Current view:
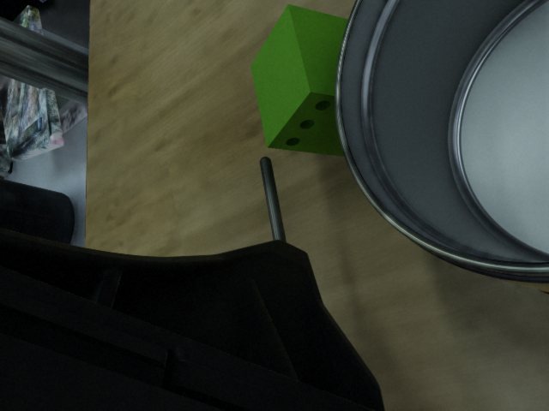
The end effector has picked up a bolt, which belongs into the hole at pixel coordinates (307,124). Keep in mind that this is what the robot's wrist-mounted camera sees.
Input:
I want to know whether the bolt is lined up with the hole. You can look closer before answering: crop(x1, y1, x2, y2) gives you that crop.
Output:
crop(190, 70, 370, 250)
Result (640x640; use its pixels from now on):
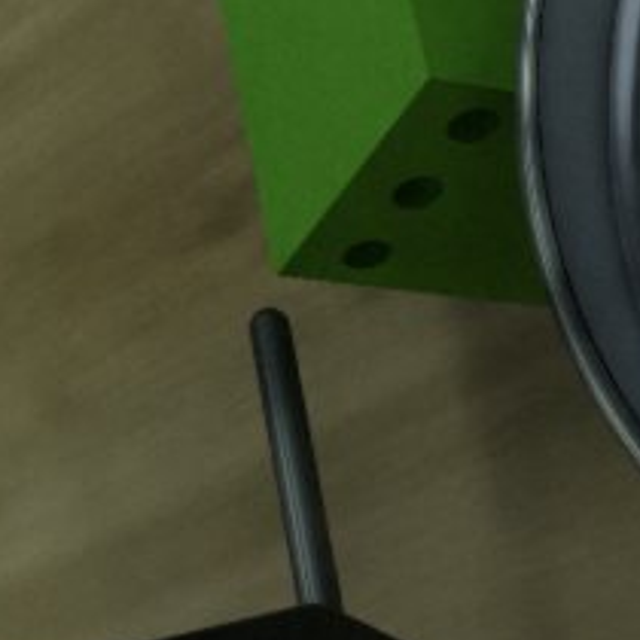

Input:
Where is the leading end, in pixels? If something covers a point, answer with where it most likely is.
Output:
(267, 315)

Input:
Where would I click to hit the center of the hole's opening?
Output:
(418, 193)

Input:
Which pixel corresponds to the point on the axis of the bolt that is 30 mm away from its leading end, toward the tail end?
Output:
(316, 582)

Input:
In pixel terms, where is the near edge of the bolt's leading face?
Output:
(264, 305)

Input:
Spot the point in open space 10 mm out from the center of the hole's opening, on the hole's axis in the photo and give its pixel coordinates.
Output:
(437, 273)

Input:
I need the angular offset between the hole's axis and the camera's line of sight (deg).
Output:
57 deg

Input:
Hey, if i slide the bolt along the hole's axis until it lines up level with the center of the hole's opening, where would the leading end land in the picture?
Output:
(250, 229)

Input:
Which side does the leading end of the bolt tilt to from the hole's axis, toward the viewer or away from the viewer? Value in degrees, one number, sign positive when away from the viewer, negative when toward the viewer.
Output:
0

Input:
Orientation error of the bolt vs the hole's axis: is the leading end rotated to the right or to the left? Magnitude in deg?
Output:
right, 1 deg
